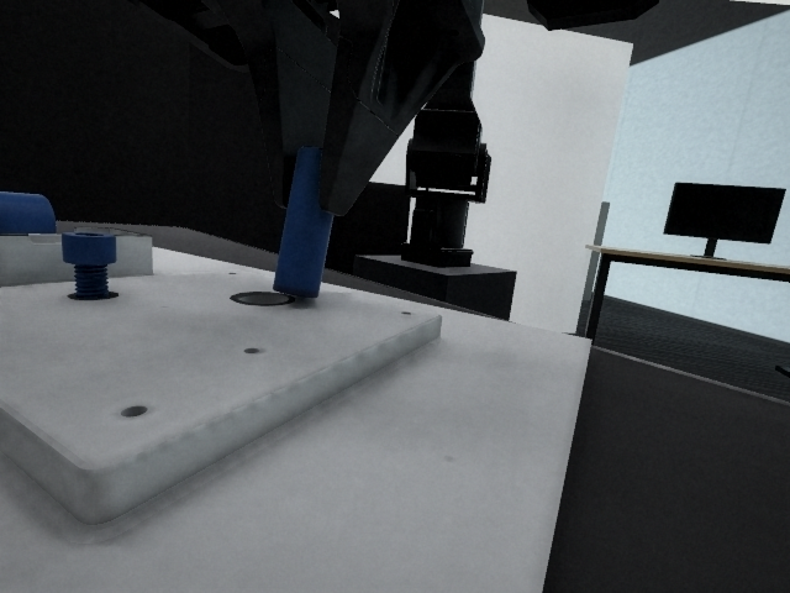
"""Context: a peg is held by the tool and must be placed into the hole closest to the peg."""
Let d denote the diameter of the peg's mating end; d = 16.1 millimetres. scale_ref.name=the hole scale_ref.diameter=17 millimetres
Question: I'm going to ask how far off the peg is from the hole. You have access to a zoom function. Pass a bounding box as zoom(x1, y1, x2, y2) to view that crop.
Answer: zoom(130, 150, 350, 370)
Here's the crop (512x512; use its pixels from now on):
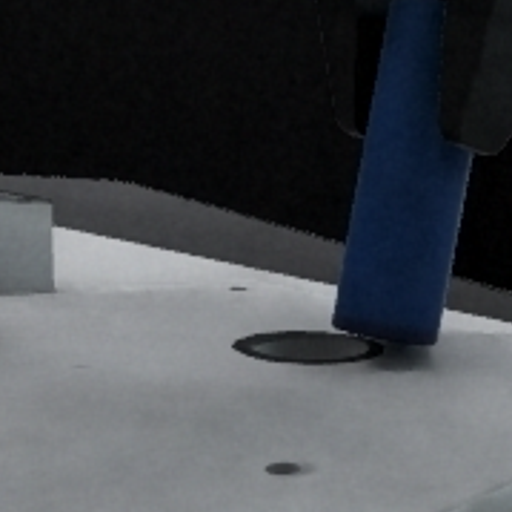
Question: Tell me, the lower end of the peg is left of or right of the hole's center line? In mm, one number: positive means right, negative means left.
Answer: 10.8
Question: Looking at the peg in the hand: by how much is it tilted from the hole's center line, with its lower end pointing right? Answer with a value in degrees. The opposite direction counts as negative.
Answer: -7.6
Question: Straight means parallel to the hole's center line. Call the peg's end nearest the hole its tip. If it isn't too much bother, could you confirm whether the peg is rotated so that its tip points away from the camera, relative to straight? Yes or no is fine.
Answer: No
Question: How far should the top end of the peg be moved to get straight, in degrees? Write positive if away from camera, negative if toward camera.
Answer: -7.7°
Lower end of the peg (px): [384, 336]
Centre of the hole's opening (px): [310, 346]
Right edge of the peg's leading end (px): [436, 345]
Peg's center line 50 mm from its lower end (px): [443, 11]
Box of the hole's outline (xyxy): [249, 333, 368, 359]
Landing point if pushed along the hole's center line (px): [383, 350]
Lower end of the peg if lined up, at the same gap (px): [311, 331]
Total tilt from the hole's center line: 10.8°
